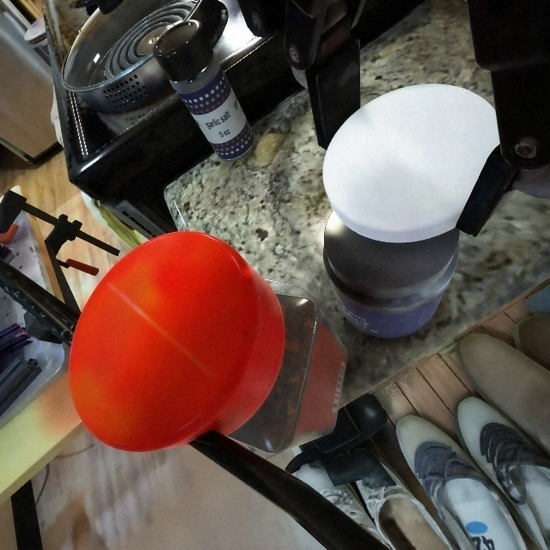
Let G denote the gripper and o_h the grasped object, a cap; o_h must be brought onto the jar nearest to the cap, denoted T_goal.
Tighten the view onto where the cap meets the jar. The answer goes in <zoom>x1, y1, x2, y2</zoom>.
<zoom>250, 70, 540, 360</zoom>
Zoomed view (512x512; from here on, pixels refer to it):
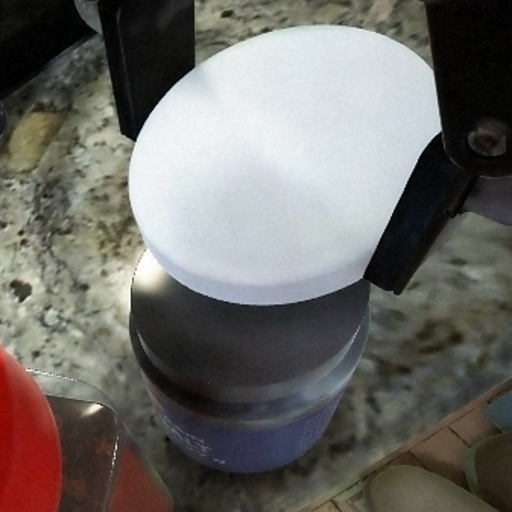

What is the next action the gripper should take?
Swing the cap's upper end 3° right and 9° to the far side, pivoting on its bottom. Shift the cap 6.4 mm left and 18.2 mm to the near side. Then guide it straight on.
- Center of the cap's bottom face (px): [272, 177]
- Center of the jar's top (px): [241, 282]
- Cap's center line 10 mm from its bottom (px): [272, 151]
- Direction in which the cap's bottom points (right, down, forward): [0.39, 0.27, 0.88]
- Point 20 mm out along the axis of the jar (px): [241, 235]
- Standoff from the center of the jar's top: 17.6 mm
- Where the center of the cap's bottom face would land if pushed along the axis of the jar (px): [269, 224]
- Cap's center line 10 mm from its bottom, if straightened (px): [274, 145]
